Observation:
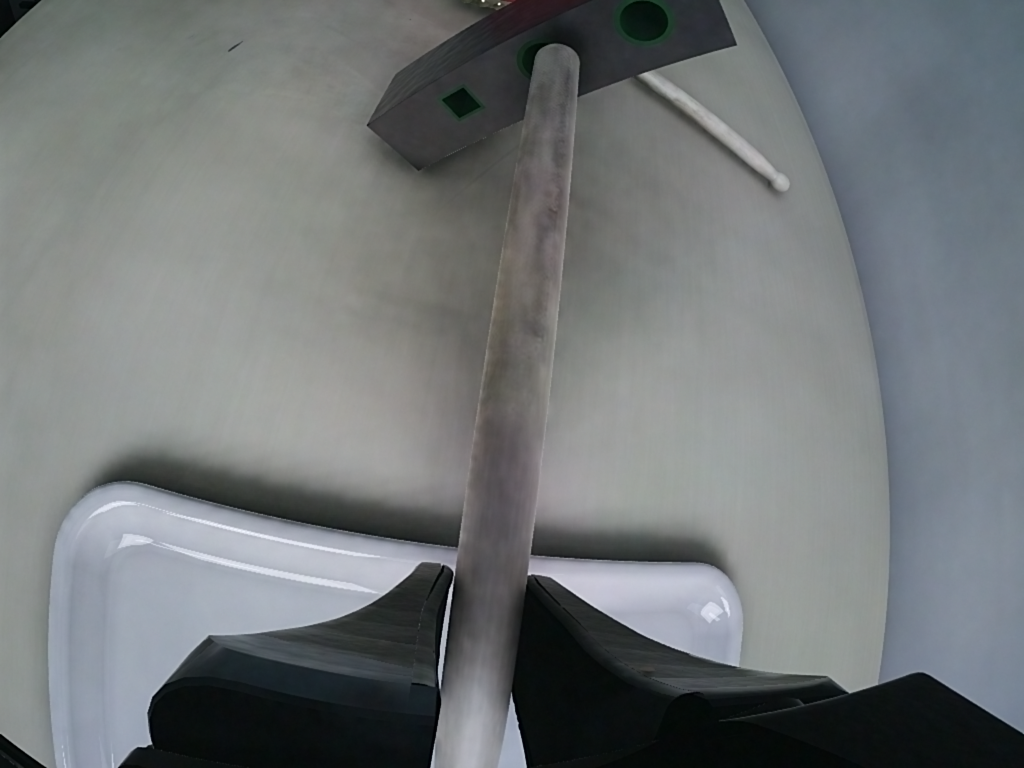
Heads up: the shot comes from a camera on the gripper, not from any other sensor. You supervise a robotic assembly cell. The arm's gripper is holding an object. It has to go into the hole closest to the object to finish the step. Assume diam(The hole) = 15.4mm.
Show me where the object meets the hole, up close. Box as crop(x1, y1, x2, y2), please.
crop(470, 0, 650, 180)
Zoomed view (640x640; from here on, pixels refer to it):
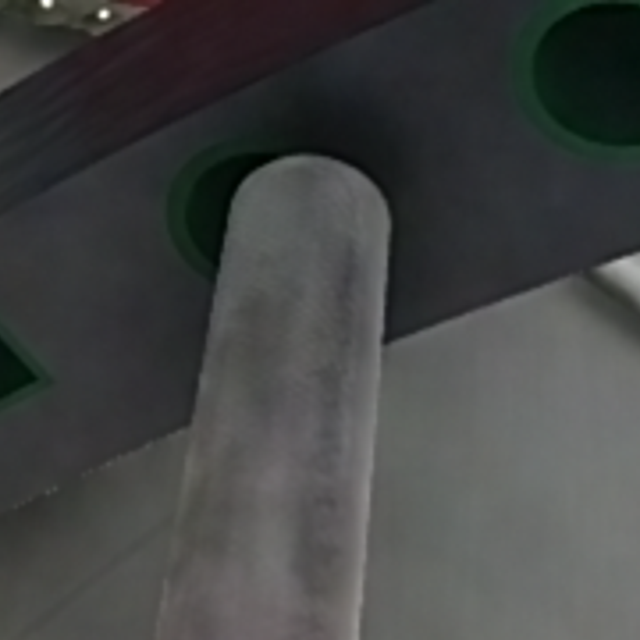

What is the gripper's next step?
Tilt the object's rear end 6 degrees towards the camera, pivoting on its leading end. Shift the object 4.1 mm left and 6.3 mm away from the camera. Then push it straight in.
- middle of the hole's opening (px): (264, 219)
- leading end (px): (311, 205)
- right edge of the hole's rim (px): (343, 233)
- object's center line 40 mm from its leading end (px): (275, 493)
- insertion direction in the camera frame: [0.14, -0.92, 0.35]
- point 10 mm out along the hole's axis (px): (254, 269)
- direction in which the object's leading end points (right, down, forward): [0.13, -0.96, 0.26]
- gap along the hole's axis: 6.5 mm
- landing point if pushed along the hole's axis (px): (316, 174)
